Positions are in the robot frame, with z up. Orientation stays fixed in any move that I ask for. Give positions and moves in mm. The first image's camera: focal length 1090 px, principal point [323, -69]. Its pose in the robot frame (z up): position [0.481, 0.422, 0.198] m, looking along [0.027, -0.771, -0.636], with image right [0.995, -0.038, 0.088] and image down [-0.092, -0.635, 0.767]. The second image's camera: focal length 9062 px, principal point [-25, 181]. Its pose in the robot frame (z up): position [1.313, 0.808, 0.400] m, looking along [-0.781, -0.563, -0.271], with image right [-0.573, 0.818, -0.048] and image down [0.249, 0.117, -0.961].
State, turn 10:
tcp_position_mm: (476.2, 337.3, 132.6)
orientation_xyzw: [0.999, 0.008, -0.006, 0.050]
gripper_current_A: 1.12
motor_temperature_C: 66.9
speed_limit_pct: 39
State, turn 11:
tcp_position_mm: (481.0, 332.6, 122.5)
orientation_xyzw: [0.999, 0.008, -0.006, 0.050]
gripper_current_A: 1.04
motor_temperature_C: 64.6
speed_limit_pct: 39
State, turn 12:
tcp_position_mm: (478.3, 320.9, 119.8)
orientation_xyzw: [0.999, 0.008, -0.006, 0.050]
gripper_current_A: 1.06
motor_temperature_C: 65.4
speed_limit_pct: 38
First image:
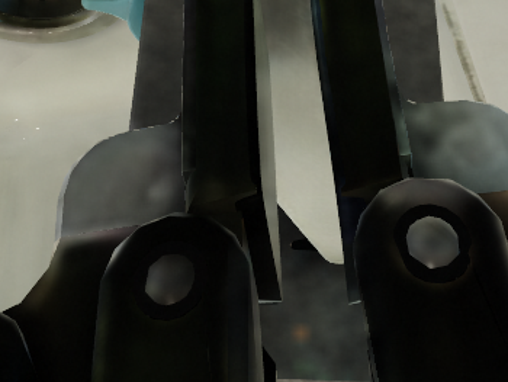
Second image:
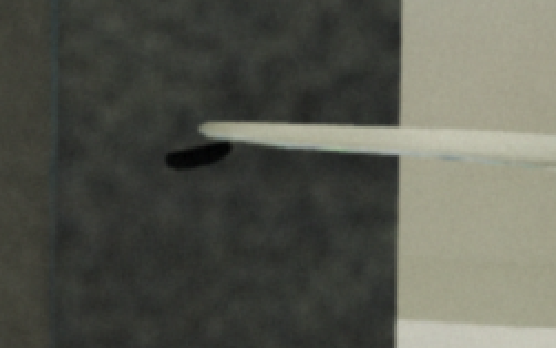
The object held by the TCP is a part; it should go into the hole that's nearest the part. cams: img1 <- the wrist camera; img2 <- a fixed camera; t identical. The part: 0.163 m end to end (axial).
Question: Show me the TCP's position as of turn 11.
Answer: (481.0, 332.6, 122.5)
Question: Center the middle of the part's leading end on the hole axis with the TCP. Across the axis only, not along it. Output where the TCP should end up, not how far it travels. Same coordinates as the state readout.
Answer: (475.7, 321.3, 115.1)
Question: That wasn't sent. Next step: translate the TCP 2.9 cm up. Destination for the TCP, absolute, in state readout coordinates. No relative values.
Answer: (478.3, 320.9, 148.8)
